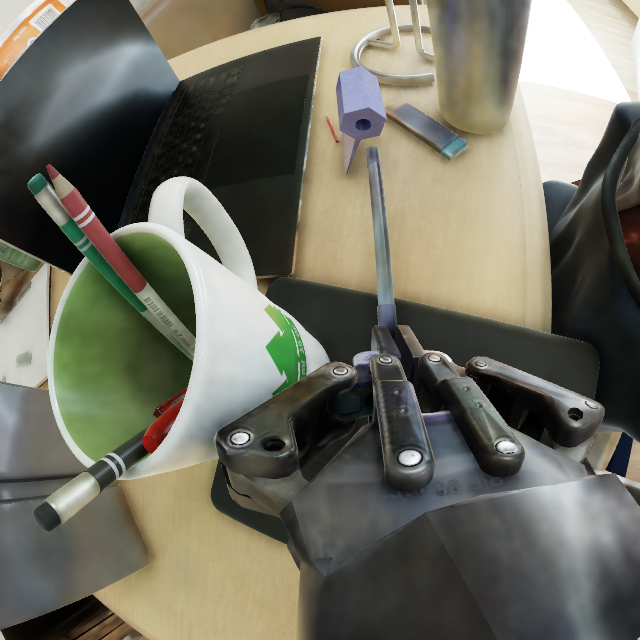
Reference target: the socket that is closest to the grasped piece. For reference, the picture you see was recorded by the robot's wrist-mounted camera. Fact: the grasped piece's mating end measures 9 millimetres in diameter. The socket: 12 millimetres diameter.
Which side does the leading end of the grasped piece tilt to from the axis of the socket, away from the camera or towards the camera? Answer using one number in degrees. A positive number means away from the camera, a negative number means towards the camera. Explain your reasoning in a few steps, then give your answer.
Leading end at [372, 149]
50 mm back along its center line: [378, 210]
If it were straight, that would be at [380, 209]
The difference has a component of 0.7 px away from the camera
At about 0.87 px/mm, that's 0.7 / 0.87 = 0.8 mm
Its tail end leans asin(0.8 / 50) = 1° that way, so its leading end points towards the camera
Final answer: -1
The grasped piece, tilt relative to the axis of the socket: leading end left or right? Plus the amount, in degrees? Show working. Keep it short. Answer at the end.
Leading end at [372, 149]
50 mm back along its center line: [378, 210]
If it were straight, that would be at [380, 209]
The difference has a component of 1.6 px left
At about 1.64 px/mm, that's 1.6 / 1.64 = 1.0 mm
Its tail end leans asin(1.0 / 50) = 1° that way, so its leading end points right
Final answer: right, 1 degree
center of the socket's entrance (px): [363, 124]
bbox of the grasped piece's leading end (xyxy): [365, 145, 378, 153]
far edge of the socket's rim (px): [364, 130]
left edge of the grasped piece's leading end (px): [365, 150]
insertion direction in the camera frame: [-0.02, -0.97, 0.24]
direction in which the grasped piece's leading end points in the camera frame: [-0.01, -0.98, 0.22]
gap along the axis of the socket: 23.5 mm
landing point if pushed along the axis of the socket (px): [368, 127]
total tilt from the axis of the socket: 1 degree
